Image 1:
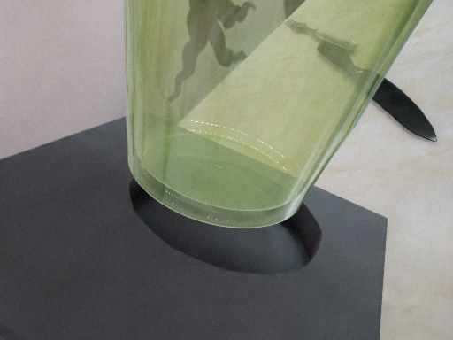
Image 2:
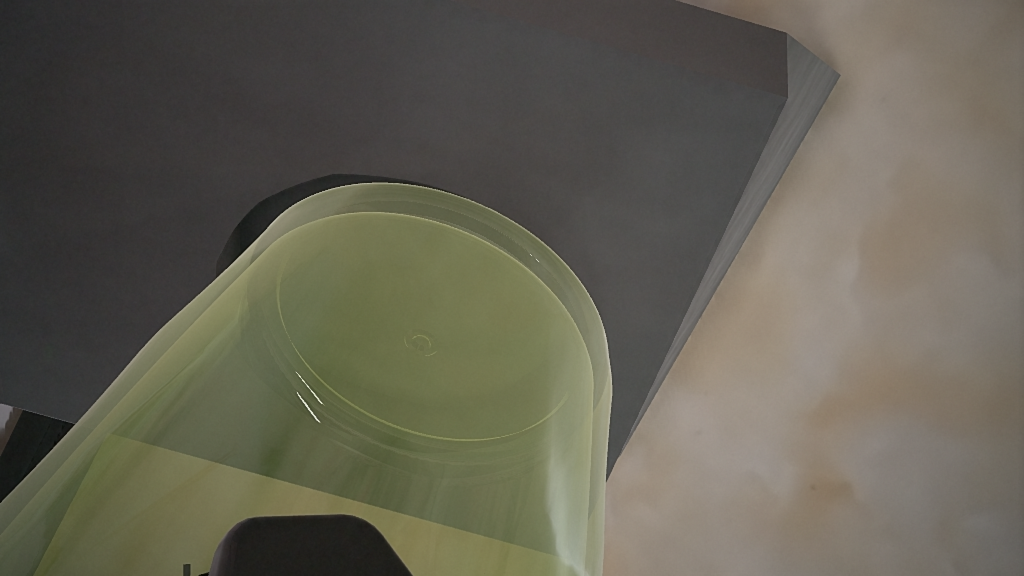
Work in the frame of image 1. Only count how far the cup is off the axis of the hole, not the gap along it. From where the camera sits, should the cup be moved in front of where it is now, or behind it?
in front
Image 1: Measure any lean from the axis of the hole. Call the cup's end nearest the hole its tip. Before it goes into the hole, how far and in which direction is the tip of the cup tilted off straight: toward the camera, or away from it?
4° away from the camera
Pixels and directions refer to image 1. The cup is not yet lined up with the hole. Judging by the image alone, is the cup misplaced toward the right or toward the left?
Toward the left
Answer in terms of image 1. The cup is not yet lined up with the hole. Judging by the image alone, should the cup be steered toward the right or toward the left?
Toward the right
